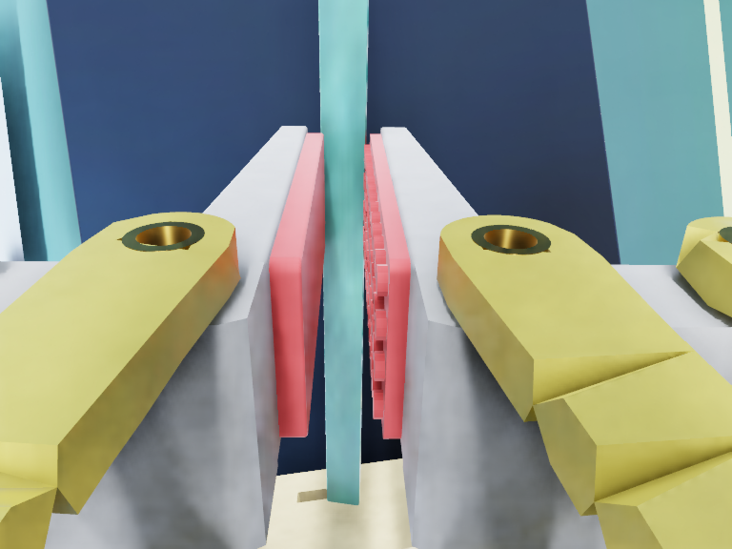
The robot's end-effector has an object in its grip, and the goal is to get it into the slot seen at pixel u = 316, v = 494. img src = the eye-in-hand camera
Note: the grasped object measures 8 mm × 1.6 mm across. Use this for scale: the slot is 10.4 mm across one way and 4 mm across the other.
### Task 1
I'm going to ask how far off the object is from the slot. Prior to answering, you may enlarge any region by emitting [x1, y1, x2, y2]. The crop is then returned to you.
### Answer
[230, 349, 430, 549]
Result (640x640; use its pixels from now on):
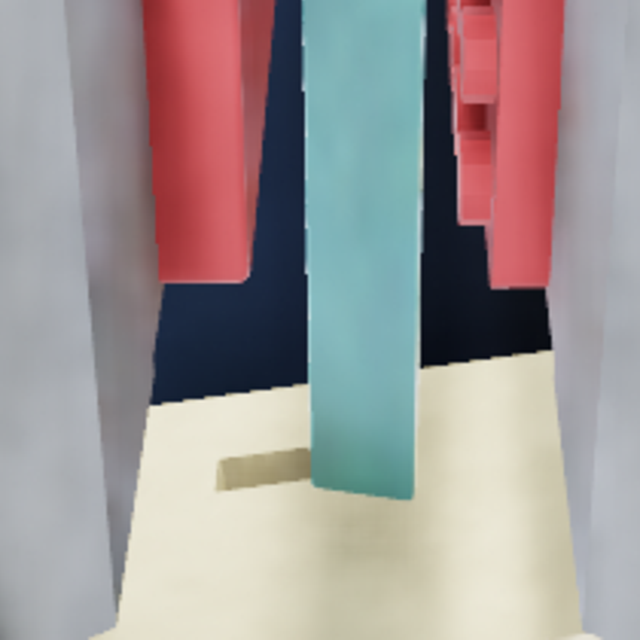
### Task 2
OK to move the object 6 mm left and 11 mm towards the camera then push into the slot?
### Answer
Not yet. That move goes the wrong way. Tilt the object's rear end 7° left and 8° away from the camera, pivoting on its leading end. Twist it 12° counterclockwise, as seen from its rear end. Shift the object 6 mm left and 11 mm away from the camera. Then push it straight in.
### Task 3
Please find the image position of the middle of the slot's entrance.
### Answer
(278, 467)
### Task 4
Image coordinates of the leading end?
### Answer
(363, 487)
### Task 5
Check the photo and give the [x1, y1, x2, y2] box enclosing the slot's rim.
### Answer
[214, 442, 341, 492]
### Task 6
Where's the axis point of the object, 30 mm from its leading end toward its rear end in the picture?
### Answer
(364, 174)
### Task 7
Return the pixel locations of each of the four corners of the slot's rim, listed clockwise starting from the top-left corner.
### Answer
(217, 459), (341, 442), (341, 475), (214, 492)
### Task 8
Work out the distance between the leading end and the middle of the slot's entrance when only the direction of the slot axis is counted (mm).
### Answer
5 mm
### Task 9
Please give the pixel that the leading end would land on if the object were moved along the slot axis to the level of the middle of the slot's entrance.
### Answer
(373, 540)
